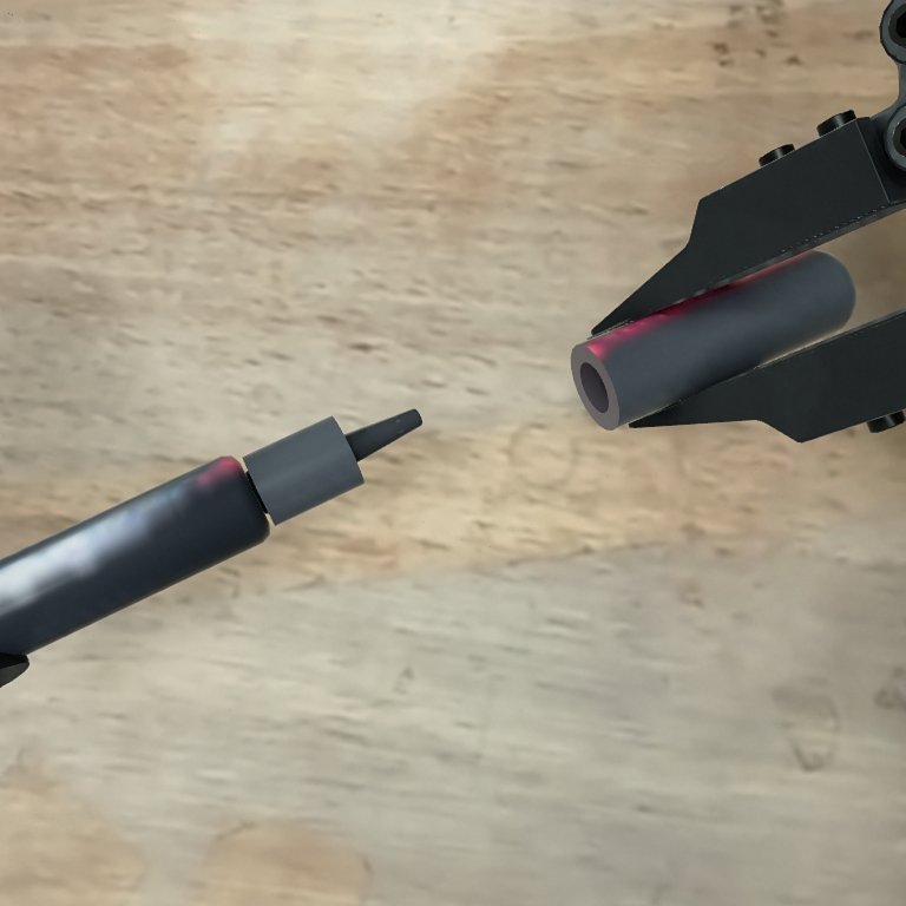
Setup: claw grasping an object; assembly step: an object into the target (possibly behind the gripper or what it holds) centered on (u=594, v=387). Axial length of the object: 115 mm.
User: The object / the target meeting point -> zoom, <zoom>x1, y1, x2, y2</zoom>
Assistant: <zoom>180, 60, 730, 610</zoom>
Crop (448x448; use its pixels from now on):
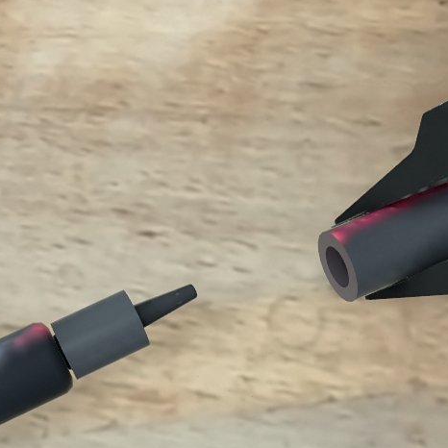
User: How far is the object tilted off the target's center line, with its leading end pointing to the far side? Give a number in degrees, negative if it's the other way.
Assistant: -4
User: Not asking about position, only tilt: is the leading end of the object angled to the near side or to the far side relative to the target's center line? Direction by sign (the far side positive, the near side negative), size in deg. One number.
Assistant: -4
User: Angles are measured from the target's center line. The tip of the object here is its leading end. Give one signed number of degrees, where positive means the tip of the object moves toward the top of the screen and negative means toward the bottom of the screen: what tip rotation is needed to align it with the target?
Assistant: -3
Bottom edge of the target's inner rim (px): (345, 287)
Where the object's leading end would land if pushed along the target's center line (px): (328, 234)
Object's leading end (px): (194, 290)
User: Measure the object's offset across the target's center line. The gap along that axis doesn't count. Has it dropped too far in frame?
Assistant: No
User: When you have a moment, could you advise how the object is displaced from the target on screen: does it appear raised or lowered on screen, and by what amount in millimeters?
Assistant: Raised, 6.7 mm
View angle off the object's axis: 81 deg
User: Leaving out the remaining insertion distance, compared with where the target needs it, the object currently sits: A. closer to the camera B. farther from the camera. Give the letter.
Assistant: A
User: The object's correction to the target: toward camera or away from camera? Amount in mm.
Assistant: Away from camera, 2.3 mm.
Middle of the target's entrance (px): (337, 267)
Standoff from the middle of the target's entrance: 29.7 mm
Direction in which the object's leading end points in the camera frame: [0.89, -0.43, 0.17]
